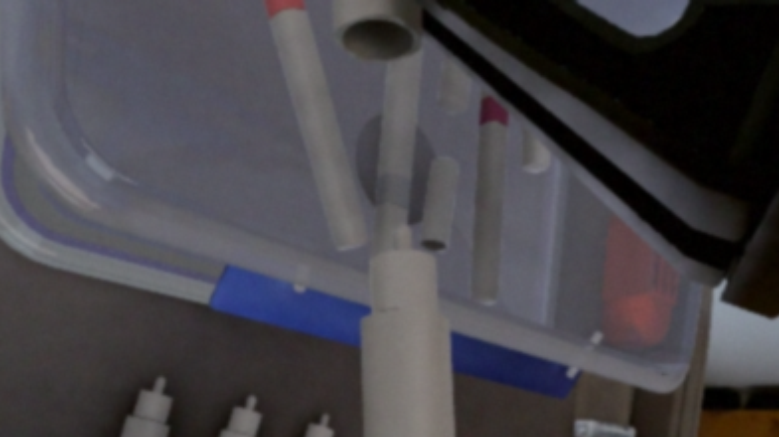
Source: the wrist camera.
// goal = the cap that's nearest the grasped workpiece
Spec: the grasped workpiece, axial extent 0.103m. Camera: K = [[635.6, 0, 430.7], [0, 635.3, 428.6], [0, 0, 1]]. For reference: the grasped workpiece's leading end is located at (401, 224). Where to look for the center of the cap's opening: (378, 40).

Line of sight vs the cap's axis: 61°
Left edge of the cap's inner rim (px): (342, 39)
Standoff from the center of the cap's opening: 28.3 mm
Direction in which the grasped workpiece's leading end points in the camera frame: [-0.04, -0.99, 0.12]
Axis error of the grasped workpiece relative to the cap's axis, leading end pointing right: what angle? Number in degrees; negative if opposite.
-2
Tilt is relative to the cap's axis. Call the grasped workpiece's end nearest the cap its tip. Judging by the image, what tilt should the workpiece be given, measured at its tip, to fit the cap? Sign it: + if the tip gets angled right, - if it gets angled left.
2°
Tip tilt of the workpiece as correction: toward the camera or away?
As correction, the tip should be tilted 10° toward the camera.
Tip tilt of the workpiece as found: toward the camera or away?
As found, the tip is tilted 10° away from the camera.
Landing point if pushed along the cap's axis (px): (400, 39)
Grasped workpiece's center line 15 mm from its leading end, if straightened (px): (402, 320)
